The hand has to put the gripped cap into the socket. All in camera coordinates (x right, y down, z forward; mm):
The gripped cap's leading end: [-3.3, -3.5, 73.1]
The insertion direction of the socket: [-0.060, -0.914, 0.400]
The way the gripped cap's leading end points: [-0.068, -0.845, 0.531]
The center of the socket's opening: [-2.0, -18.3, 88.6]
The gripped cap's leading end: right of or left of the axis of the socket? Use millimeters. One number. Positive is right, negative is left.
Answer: -2.5
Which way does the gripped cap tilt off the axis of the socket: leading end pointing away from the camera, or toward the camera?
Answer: away
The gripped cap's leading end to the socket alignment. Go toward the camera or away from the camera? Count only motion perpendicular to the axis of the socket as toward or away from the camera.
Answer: away
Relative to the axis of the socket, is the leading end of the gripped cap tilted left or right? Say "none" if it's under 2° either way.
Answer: none
